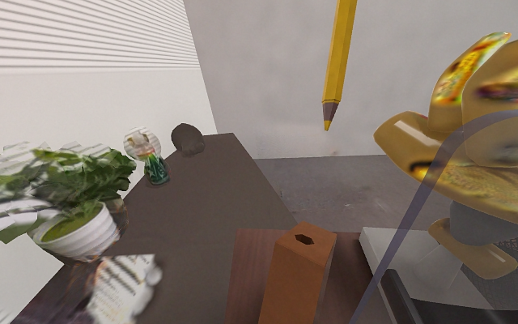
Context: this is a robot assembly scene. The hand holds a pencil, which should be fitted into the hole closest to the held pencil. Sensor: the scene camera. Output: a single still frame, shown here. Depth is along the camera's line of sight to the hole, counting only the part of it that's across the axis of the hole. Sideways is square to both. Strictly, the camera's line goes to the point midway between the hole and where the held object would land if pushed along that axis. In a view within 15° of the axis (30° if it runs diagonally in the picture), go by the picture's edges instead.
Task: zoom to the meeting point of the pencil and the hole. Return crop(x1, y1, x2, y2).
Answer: crop(150, 60, 400, 310)
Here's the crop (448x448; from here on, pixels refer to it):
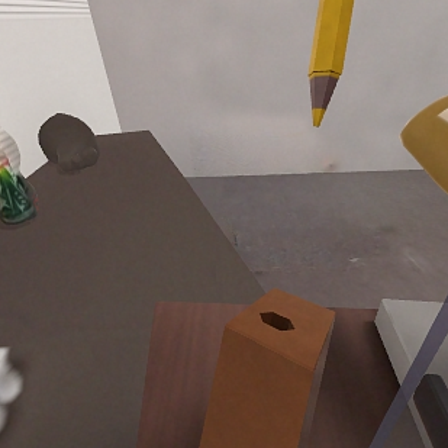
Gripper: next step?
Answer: Swing the pencil's tail end 3° right and 6° away from the camera, pivoting on its leading end. Move the pencil 3.3 mm away from the camera. Then slide it straight in.
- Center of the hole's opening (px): [276, 320]
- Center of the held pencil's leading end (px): [316, 126]
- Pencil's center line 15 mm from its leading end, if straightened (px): [329, 64]
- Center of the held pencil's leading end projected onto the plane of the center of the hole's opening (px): [273, 325]
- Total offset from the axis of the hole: 3.4 mm
